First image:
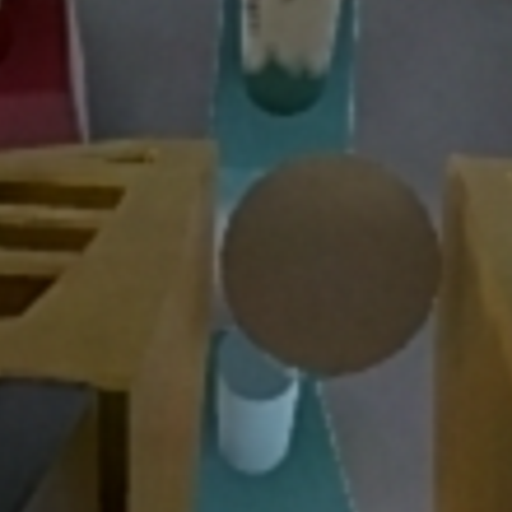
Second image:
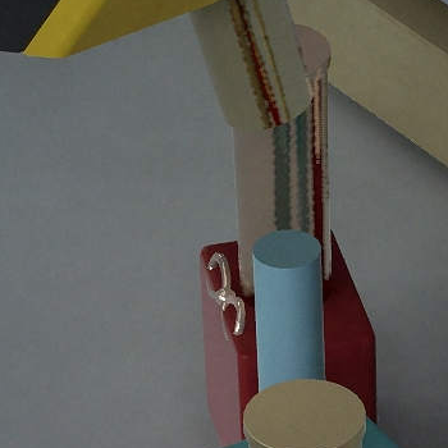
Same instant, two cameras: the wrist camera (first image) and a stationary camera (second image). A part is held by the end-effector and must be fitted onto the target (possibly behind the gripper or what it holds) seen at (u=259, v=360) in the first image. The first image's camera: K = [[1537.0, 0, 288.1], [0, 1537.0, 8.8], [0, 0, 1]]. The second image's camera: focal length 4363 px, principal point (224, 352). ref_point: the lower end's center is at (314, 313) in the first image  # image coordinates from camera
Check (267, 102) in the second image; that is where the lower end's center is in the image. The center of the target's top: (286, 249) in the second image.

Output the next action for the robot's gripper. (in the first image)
Swing the part's top 13° toward the top of the picture, pivoting on its lower end. Shift the part 4.7 mm left and 2.9 mm toward the top of the picture. Then push it straight on.
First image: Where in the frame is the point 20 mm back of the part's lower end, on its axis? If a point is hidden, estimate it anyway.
(320, 294)
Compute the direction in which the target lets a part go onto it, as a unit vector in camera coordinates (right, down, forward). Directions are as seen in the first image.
[-0.04, 0.47, 0.88]
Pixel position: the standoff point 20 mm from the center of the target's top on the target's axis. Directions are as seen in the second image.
(281, 125)
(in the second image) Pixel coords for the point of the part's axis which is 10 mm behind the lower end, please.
(248, 40)
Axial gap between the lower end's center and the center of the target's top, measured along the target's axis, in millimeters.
27.2 mm
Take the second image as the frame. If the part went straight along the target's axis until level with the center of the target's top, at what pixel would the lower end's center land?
(274, 271)
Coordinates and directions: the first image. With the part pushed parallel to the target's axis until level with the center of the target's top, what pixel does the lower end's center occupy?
(301, 386)
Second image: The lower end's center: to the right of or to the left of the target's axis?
Left
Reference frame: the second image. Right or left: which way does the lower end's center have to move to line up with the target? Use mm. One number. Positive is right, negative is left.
+1.8
